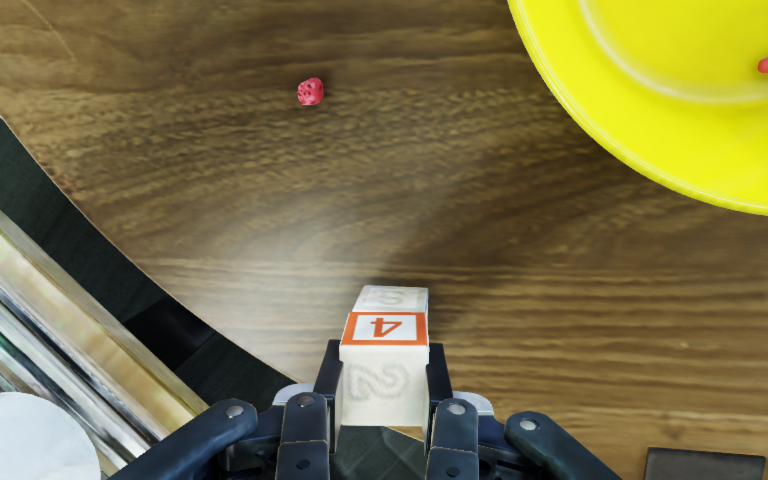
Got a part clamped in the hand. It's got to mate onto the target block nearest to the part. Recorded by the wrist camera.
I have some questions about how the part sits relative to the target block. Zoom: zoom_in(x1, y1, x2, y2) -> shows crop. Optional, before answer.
zoom_in(340, 270, 490, 420)
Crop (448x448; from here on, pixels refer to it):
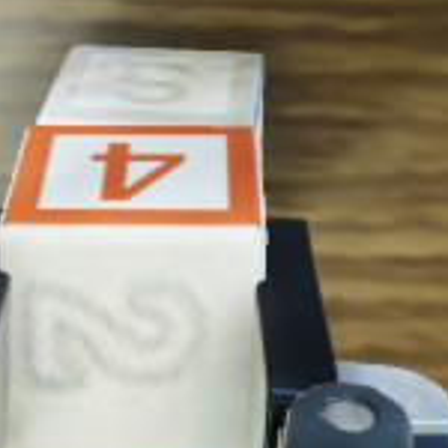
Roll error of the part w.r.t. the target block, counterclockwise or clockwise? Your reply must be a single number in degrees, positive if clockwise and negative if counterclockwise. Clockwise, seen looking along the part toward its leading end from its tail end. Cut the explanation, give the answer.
0
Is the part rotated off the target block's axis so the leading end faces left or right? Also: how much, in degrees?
left, 5 degrees
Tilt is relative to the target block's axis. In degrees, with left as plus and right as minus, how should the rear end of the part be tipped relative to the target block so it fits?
+5°
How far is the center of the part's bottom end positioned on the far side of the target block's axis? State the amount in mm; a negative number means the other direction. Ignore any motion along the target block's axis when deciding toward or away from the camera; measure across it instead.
-0.3
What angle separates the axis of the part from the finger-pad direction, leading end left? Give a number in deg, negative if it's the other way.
0
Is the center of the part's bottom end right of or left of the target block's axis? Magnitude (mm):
0.0 mm
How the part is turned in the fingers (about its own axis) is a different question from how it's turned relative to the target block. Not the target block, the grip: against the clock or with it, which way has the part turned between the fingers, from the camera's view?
against
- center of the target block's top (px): [142, 225]
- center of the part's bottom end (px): [140, 231]
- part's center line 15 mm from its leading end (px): [136, 286]
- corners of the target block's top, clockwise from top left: [32, 117], [254, 127], [250, 333], [35, 319]
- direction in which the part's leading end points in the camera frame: [0.04, -0.24, 0.97]
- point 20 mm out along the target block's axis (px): [122, 296]
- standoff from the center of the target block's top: 2.4 mm
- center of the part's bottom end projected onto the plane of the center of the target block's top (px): [143, 224]
